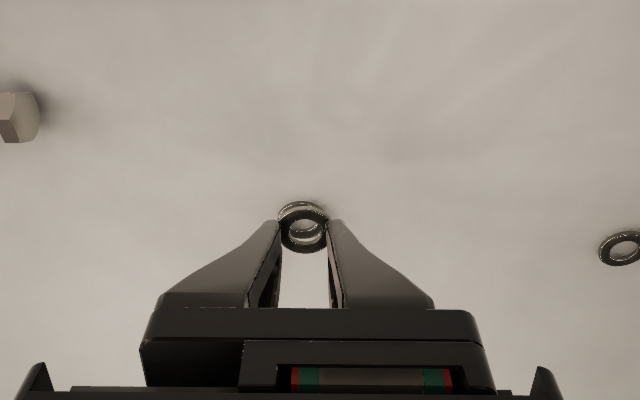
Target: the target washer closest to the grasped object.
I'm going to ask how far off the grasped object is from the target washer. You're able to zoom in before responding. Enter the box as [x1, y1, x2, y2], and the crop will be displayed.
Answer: [190, 10, 450, 270]
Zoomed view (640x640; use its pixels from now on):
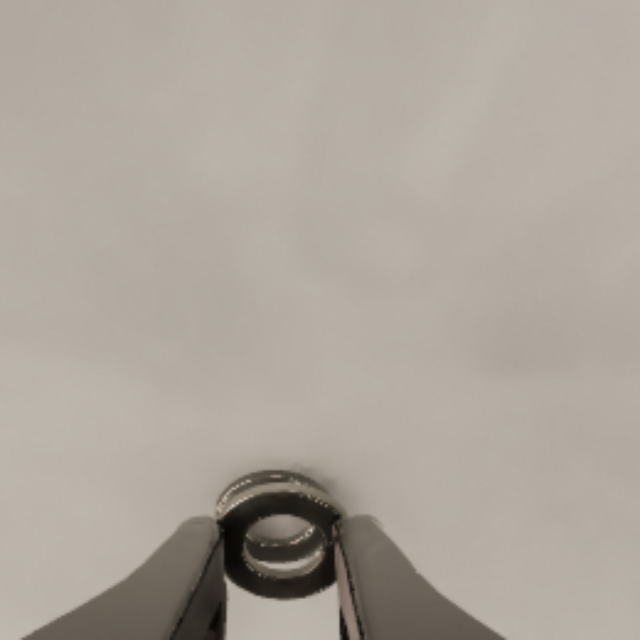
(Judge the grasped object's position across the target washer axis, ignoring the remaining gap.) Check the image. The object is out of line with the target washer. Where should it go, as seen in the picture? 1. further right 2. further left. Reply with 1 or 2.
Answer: 2
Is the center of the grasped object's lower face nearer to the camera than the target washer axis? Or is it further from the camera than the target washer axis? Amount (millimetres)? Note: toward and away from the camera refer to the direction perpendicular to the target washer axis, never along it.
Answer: Nearer, 23.2 mm
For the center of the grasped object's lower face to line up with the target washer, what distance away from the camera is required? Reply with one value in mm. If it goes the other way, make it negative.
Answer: 23.2
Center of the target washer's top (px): [275, 522]
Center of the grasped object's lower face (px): [283, 538]
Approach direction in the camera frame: [0.02, -0.67, 0.74]
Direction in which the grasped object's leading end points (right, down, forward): [0.00, -0.60, 0.80]
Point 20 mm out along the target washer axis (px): [271, 615]
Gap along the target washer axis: 26.7 mm
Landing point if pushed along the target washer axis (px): [289, 412]
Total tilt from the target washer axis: 6 degrees
